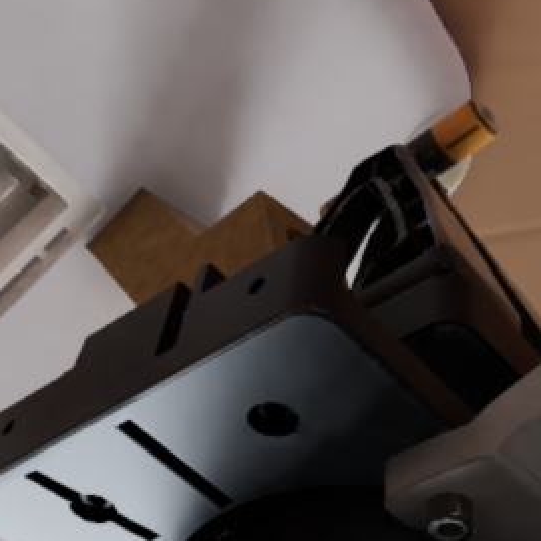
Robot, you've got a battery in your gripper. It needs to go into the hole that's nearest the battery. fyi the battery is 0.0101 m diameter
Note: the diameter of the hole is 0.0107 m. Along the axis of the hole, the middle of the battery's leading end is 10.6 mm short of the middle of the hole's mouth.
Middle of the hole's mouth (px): (301, 246)
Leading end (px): (332, 225)
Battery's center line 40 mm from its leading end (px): (472, 124)
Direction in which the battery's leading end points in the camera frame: [-0.76, 0.57, 0.30]
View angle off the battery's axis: 69°
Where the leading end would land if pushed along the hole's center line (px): (297, 250)

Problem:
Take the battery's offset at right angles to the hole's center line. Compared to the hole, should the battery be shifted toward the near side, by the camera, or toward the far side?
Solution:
Toward the far side, 3 mm.
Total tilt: 0°
